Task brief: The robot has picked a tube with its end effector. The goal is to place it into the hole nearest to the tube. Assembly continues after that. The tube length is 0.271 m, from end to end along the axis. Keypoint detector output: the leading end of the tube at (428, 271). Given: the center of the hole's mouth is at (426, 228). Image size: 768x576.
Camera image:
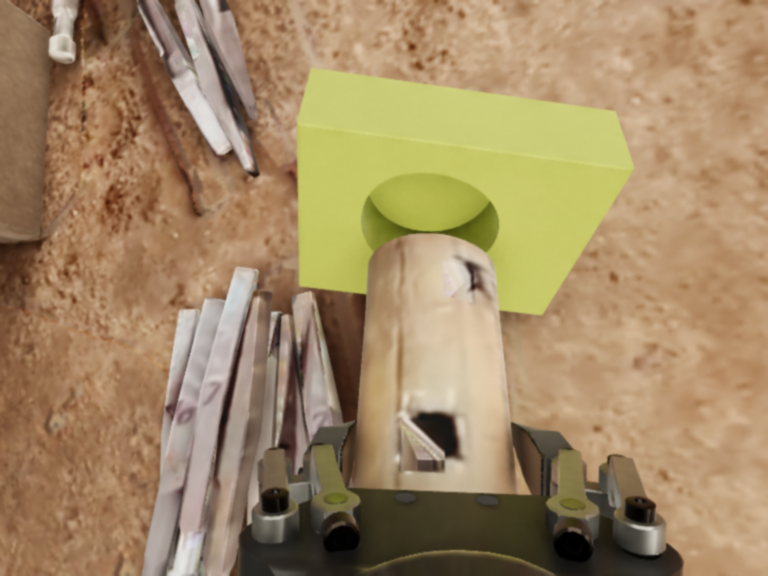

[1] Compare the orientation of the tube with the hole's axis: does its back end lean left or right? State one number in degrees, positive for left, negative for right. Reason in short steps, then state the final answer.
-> Leading end at (428, 271)
50 mm back along its center line: (429, 363)
If it were straight, that would be at (427, 359)
The difference has a component of 2.0 px right
At about 2.26 px/mm, that's 2.0 / 2.26 = 0.9 mm
Its back end leans asin(0.9 / 50) = 1° that way, so its leading end points left
Answer: -1

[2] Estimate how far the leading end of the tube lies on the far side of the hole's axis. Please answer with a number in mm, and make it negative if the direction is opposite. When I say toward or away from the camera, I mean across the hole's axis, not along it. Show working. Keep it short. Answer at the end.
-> Leading end at (428, 271), hole at (426, 228)
Gap along the axis ≈ 4.6 mm
Pushed straight in, it lands at (428, 264)
Its miss has a component of 36.5 px to the far side
Scale that way ≈ 1.38 px/mm
Offset = 36.5 / 1.38 = 26.4 mm
Answer: 26.4

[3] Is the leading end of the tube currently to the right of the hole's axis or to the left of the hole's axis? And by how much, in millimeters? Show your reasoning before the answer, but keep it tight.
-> Leading end at (428, 271), hole at (426, 228)
Gap along the axis ≈ 4.6 mm
Pushed straight in, it lands at (428, 264)
Its miss has a component of 3.0 px right
Scale that way ≈ 2.07 px/mm
Offset = 3.0 / 2.07 = 1.4 mm
Answer: 1.4 mm right

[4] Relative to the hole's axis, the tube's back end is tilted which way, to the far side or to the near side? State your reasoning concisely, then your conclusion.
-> Leading end at (428, 271)
50 mm back along its center line: (429, 363)
If it were straight, that would be at (427, 359)
The difference has a component of 3.8 px to the far side
At about 1.12 px/mm, that's 3.8 / 1.12 = 3.4 mm
Its back end leans asin(3.4 / 50) = 4° that way, so its leading end points to the near side
Answer: Far side
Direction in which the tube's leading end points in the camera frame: [0.04, -0.83, 0.55]
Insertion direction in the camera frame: [0.06, -0.79, 0.60]
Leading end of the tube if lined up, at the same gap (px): (426, 235)
